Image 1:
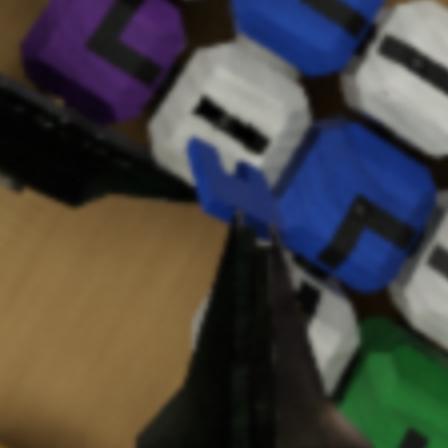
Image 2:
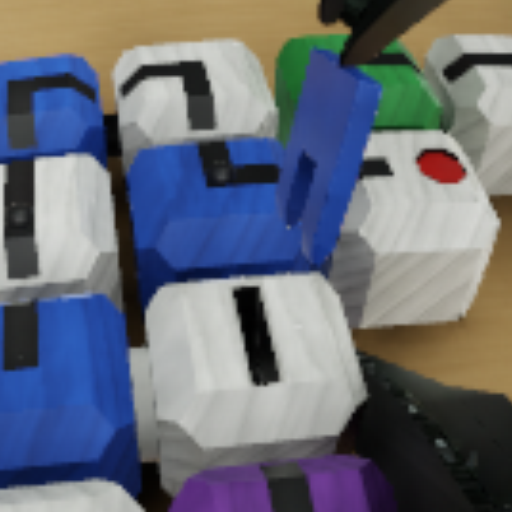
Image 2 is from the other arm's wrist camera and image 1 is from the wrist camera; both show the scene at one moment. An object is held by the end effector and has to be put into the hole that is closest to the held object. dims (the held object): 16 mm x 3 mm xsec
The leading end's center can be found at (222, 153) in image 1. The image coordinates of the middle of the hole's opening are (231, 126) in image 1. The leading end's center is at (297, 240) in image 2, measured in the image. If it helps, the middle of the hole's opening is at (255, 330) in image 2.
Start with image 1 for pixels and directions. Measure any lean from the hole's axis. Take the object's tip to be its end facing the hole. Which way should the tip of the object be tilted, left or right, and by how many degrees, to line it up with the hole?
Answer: Right, 8 degrees
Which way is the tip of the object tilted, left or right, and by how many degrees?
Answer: Left, 8 degrees
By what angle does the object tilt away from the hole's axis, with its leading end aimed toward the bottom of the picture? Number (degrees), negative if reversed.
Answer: -23
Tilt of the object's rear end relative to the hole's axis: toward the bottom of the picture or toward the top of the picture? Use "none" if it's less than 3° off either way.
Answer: Down
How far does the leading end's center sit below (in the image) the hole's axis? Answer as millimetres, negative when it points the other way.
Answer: +3
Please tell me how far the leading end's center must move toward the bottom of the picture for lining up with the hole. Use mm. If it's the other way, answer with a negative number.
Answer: -3
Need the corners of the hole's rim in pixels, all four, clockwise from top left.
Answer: (202, 96), (270, 139), (260, 156), (192, 112)
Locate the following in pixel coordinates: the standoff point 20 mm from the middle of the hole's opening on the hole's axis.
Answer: (236, 135)
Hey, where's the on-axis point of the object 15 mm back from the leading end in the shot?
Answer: (238, 198)
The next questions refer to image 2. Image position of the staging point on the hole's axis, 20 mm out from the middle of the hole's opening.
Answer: (264, 224)
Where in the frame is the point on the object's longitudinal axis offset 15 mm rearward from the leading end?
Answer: (330, 124)
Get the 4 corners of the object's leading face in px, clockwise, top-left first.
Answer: (273, 214), (288, 216), (325, 269), (308, 267)
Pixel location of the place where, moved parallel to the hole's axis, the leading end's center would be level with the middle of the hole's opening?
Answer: (286, 328)
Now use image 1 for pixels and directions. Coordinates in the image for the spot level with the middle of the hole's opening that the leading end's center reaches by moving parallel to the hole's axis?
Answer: (219, 143)
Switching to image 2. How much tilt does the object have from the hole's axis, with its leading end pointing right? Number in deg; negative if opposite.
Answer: -9
